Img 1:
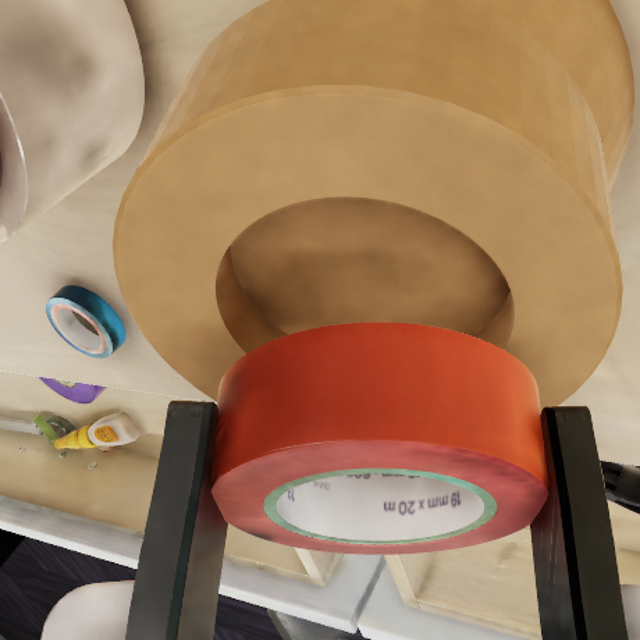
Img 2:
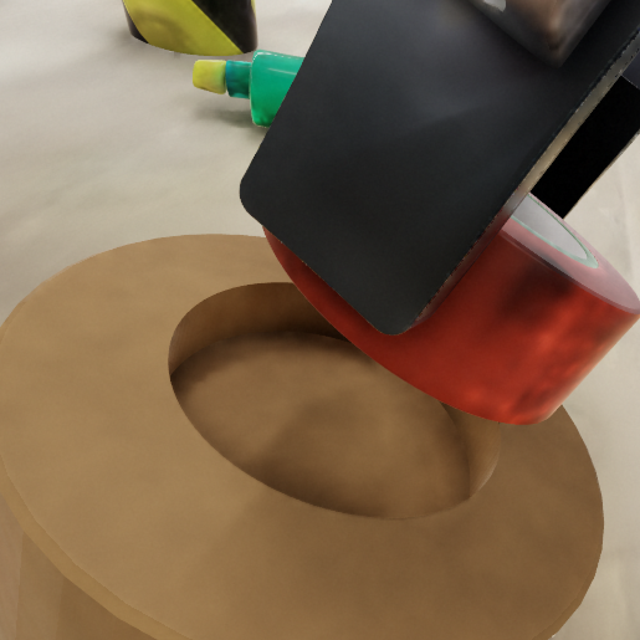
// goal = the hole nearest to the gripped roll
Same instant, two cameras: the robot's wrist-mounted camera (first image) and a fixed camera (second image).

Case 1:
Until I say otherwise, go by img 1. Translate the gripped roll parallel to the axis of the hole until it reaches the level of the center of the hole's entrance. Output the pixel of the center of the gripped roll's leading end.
[388, 329]

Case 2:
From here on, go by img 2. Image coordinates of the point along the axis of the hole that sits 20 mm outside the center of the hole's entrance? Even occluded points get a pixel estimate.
[399, 267]

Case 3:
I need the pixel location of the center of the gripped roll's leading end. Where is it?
[421, 290]

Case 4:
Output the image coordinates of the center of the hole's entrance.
[353, 373]

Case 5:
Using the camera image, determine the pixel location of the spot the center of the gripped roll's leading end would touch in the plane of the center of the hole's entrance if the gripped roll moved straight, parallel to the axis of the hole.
[382, 373]

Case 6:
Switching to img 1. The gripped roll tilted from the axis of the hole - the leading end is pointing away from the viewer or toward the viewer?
toward

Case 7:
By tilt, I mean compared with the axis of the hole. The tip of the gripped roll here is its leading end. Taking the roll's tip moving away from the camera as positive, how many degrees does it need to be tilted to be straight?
10°

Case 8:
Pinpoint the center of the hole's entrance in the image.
[363, 316]

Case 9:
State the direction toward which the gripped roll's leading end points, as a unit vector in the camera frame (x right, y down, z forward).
[-0.01, -0.86, 0.51]

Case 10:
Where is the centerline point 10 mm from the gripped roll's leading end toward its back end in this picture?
[378, 457]

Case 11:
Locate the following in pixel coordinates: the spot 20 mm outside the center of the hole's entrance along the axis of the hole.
[349, 404]

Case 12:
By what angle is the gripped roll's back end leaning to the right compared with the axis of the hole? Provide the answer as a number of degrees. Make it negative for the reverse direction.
7

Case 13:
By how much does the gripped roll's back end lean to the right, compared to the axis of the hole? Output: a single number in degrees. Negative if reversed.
7

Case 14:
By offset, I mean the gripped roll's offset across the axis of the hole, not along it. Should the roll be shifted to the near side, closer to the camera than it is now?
Yes

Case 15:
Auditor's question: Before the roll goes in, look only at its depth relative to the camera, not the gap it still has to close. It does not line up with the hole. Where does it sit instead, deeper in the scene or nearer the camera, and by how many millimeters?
Deeper in the scene, 2.7 mm

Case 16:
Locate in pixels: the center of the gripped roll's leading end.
[378, 402]
